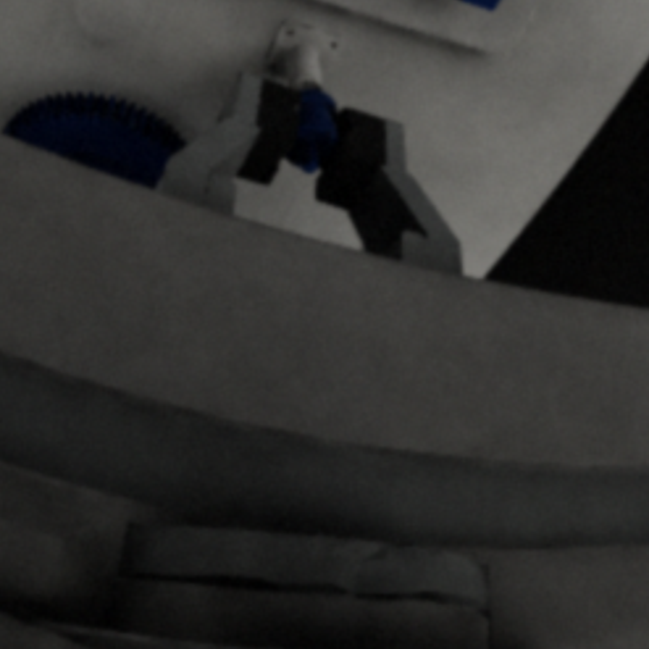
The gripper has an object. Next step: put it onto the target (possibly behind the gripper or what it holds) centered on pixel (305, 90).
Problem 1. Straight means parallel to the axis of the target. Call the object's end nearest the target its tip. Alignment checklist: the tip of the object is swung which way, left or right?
right
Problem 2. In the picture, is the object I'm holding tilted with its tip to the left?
No
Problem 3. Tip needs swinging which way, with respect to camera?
Toward the camera.
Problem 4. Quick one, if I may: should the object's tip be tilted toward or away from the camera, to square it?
Toward
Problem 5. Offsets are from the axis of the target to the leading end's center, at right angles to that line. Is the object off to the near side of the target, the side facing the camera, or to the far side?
near
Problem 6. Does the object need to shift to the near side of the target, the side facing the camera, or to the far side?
far
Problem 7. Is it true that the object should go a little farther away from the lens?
Yes
